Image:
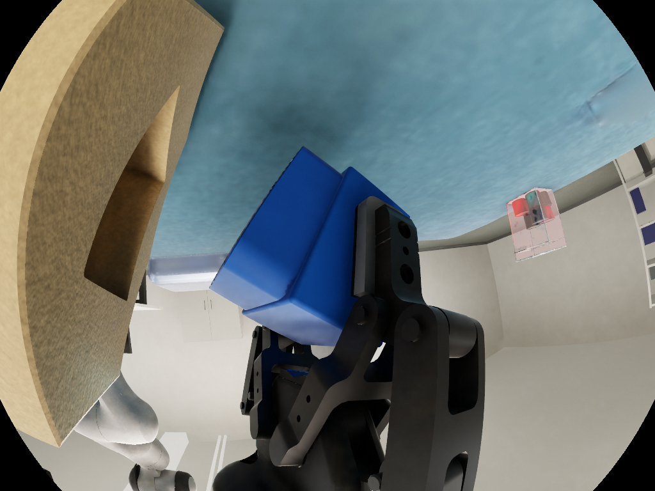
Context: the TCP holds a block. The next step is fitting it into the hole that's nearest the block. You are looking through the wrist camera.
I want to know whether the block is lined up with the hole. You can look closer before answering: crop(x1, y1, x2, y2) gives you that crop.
crop(0, 0, 400, 400)
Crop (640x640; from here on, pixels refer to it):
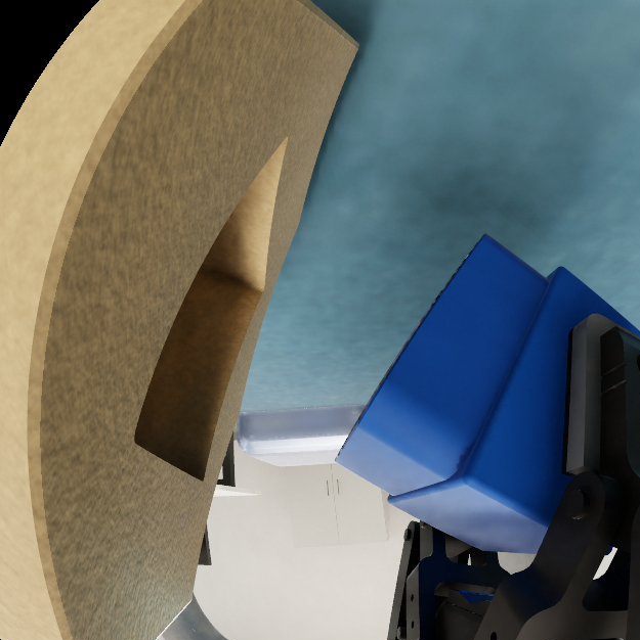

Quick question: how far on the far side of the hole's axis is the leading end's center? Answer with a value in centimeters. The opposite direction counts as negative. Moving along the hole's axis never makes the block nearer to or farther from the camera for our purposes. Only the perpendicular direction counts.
0.66

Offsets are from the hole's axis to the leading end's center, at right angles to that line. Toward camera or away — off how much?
6.6 mm away from the camera.

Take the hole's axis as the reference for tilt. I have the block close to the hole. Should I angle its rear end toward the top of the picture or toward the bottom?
Top

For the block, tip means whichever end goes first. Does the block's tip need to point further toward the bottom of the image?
Yes

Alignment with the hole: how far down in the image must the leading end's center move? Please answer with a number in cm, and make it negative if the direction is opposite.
0.85

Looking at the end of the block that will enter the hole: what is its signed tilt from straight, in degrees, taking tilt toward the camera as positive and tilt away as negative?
-11.2°

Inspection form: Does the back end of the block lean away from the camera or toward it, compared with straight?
The back end leans 11.2° toward the camera.
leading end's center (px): (399, 352)
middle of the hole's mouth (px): (221, 331)
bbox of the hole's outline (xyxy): [132, 133, 289, 481]
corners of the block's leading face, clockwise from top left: (493, 221), (331, 465), (362, 415), (417, 324)
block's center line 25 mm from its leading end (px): (476, 402)
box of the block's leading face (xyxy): [331, 221, 493, 465]
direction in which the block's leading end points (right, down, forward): [-0.78, -0.53, -0.32]
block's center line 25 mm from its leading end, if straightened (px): (480, 379)
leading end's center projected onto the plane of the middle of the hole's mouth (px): (237, 298)
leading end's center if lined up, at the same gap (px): (394, 386)
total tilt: 19.0 degrees
